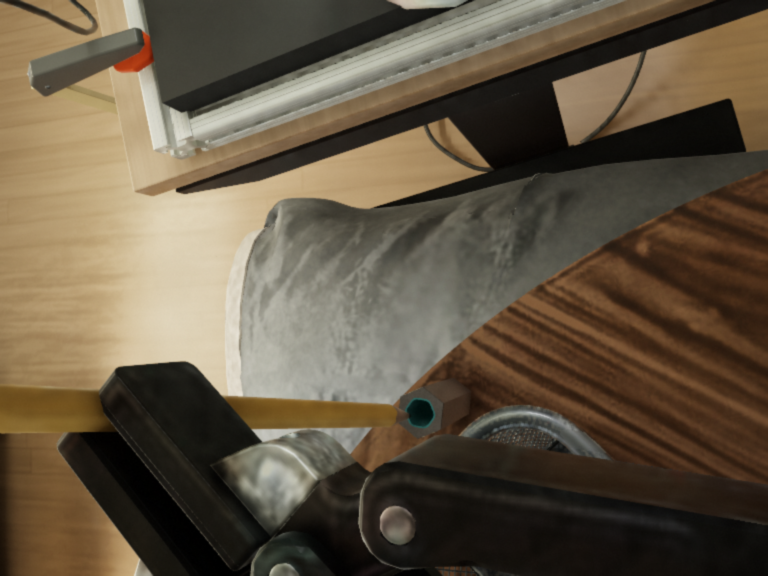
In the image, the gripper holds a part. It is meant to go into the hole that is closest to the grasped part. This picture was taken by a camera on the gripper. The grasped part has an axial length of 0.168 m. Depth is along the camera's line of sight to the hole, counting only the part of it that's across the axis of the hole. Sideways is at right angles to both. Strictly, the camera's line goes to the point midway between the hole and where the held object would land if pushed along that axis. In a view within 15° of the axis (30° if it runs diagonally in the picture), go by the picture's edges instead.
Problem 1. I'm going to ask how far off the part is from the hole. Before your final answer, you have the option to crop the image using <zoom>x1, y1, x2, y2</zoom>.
<zoom>350, 350, 450, 450</zoom>
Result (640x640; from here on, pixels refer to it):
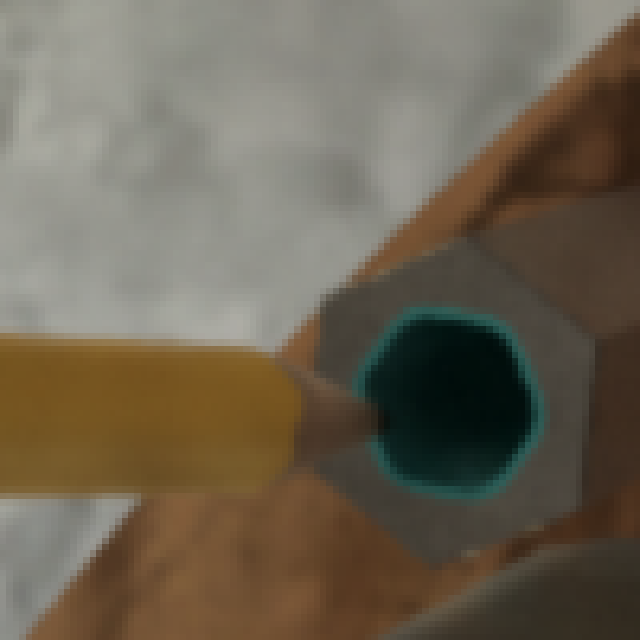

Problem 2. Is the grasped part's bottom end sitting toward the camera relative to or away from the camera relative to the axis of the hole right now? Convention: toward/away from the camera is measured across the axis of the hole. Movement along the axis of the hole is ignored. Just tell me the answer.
Away

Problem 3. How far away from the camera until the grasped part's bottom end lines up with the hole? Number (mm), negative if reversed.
-2.5

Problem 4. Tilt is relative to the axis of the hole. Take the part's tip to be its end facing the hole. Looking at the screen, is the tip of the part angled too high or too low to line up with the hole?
Too low

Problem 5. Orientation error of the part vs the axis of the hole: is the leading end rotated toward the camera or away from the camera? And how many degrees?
4° toward

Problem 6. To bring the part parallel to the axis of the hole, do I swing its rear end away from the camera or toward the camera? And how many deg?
4° toward

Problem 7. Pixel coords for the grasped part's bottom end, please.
(385, 421)

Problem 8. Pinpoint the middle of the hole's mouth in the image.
(448, 403)

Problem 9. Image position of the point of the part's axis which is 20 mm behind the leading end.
(212, 418)

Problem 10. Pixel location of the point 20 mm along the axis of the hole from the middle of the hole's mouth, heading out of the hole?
(333, 452)

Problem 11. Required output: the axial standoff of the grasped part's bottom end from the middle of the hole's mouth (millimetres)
3.4

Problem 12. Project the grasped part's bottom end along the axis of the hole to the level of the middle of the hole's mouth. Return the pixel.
(403, 413)
